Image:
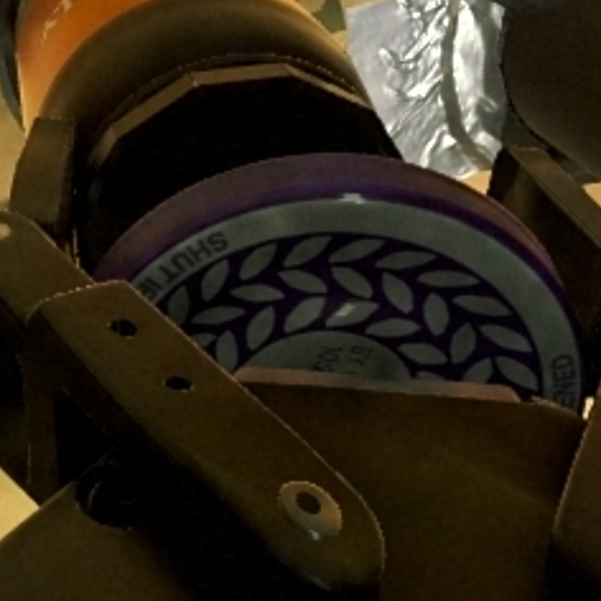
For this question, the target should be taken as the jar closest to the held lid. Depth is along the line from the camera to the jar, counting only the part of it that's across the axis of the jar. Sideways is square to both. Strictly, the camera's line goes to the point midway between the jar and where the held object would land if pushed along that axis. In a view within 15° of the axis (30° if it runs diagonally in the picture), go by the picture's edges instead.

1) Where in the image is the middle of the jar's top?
(249, 241)
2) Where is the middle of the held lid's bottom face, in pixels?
(312, 370)
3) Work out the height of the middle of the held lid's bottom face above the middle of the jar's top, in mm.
35
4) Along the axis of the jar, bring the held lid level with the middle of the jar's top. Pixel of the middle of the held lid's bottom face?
(245, 244)
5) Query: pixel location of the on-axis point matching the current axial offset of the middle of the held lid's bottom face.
(317, 367)
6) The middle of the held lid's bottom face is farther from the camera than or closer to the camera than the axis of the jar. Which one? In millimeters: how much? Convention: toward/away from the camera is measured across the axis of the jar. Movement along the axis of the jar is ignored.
0 mm
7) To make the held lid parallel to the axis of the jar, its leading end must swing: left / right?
left
